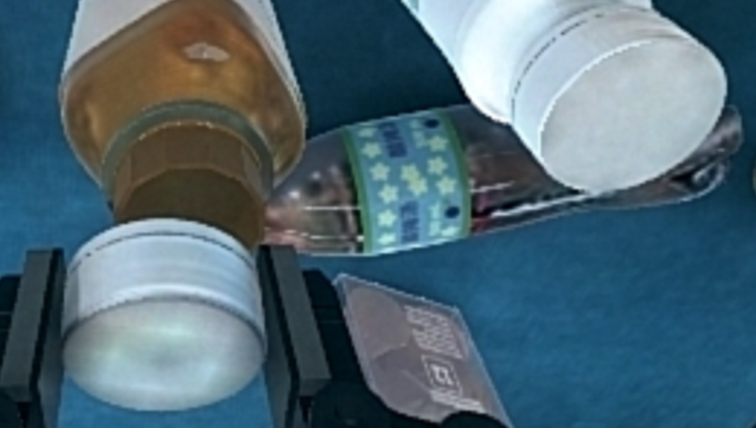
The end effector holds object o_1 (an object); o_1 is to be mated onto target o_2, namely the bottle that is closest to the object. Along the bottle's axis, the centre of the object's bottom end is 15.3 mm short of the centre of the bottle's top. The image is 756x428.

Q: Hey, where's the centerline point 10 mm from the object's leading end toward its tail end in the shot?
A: [163, 324]

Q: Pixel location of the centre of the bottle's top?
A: [190, 225]

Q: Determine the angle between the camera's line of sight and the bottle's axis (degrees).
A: 39.0

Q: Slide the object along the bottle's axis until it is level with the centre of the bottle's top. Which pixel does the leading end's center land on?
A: [162, 238]

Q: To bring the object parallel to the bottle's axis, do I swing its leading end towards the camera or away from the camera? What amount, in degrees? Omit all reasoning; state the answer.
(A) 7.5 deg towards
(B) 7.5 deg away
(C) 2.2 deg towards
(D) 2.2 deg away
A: B

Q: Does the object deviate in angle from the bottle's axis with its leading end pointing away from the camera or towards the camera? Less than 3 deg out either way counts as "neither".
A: towards

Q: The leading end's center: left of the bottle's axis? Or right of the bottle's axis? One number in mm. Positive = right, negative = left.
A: -7

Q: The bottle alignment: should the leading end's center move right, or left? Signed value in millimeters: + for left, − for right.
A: -7

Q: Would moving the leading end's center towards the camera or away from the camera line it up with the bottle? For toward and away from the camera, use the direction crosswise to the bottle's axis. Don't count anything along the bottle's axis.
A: towards

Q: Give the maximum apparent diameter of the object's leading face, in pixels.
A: 192

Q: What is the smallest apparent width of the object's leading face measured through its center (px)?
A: 122

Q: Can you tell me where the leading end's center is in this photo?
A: [162, 285]
